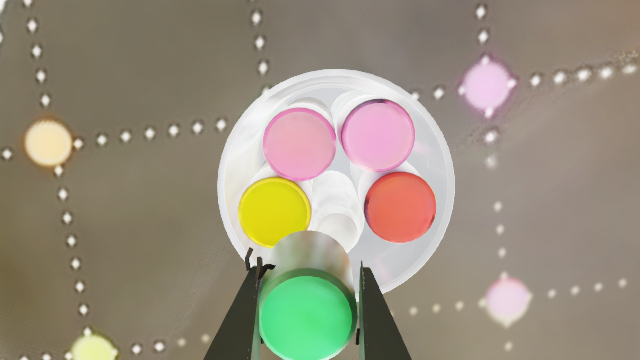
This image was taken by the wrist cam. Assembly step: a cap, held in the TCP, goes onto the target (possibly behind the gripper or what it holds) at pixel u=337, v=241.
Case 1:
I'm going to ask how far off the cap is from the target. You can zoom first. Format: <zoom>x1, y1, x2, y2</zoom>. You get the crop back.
<zoom>200, 160, 390, 350</zoom>
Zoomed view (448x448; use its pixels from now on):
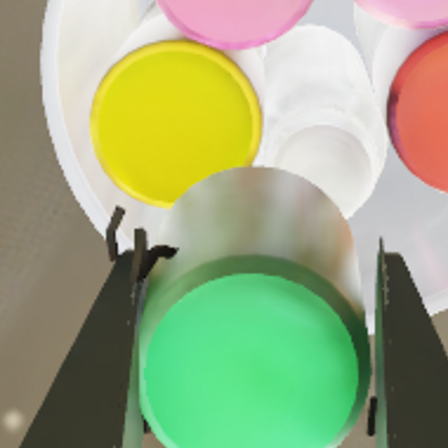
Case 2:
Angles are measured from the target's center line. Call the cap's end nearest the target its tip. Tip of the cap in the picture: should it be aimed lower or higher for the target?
lower
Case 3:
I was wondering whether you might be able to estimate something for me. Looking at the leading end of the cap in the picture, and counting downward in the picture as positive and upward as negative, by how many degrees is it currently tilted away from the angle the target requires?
-3°
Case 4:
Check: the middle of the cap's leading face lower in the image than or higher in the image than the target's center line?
Higher
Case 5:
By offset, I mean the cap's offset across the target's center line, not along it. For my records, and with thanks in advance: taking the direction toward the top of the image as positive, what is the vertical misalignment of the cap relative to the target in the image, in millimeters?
+2.0 mm
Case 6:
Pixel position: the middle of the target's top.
[324, 191]
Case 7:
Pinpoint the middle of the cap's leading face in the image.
[254, 264]
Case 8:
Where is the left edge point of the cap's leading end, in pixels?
[152, 264]
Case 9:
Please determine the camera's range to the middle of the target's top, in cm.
17.7 cm
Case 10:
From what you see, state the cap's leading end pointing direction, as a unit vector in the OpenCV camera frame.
[-0.01, -0.20, 0.98]
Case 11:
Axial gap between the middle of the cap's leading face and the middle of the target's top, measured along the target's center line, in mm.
Hard to tell when looking along the axis: roughly 30 to 48 mm. A side view would help.
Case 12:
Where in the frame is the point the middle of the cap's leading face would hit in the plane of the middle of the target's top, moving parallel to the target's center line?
[257, 172]
